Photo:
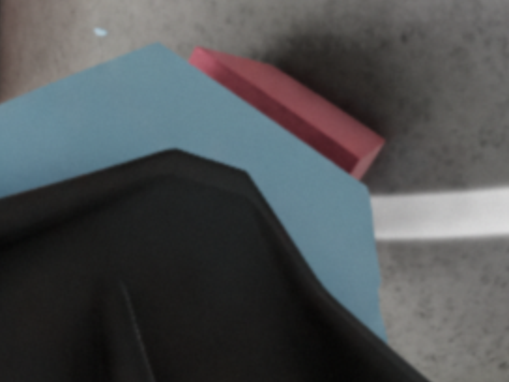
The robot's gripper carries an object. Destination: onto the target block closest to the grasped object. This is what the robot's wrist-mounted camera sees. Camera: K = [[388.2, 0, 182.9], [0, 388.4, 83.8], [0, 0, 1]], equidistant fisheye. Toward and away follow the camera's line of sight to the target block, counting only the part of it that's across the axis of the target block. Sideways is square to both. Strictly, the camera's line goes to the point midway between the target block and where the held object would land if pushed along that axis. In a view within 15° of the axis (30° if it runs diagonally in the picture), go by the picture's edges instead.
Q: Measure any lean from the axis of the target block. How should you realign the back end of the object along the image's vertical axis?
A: Tilt it up
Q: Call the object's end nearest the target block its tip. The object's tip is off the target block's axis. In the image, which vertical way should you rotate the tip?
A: Down
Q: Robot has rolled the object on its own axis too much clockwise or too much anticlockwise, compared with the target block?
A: clockwise
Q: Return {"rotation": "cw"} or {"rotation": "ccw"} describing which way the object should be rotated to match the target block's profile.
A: {"rotation": "ccw"}
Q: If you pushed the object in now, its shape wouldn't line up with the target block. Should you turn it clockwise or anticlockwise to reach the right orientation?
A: Turn it anticlockwise.
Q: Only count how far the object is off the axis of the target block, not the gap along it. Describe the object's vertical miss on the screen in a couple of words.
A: Too far down
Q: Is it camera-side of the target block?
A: Yes.
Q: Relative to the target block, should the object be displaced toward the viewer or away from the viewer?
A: Away from the viewer
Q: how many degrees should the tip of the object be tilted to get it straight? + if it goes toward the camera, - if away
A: +8°
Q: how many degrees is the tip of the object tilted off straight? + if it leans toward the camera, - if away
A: -8°
